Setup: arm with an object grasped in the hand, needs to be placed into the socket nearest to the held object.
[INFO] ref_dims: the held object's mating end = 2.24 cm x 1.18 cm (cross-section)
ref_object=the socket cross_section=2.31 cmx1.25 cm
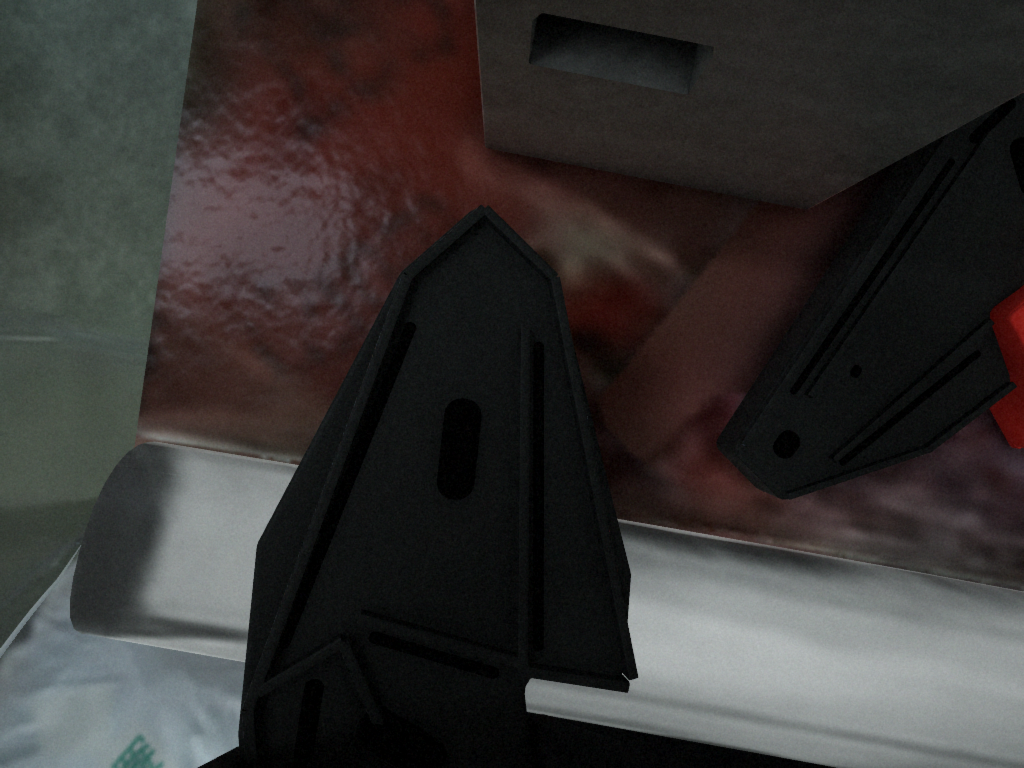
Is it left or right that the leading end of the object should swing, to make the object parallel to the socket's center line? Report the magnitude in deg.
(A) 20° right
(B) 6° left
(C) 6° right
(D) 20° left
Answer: C

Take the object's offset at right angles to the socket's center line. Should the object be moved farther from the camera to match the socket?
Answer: Yes

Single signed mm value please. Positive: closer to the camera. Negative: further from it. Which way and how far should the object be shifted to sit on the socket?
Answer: -3

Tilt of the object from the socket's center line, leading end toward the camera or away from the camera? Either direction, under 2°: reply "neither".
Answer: away

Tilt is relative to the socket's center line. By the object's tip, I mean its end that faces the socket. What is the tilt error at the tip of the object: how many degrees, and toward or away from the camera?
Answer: 4° away from the camera

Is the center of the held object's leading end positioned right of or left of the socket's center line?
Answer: left

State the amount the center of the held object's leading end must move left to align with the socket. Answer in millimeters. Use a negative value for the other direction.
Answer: -14

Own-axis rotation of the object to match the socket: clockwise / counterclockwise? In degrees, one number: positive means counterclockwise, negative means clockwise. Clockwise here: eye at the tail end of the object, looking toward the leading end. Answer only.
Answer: 10

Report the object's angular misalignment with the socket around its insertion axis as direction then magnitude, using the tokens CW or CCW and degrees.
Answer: CW 10
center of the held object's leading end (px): [480, 217]
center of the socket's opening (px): [616, 56]
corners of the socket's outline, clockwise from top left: [533, 11], [718, 47], [687, 94], [528, 63]
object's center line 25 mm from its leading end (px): [464, 414]
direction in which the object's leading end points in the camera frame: [0.08, -1.00, 0.05]
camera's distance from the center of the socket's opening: 9.2 cm
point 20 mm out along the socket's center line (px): [588, 205]
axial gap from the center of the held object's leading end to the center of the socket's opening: 25 mm
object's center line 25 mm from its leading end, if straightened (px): [444, 411]
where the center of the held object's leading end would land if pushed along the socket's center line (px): [516, 22]
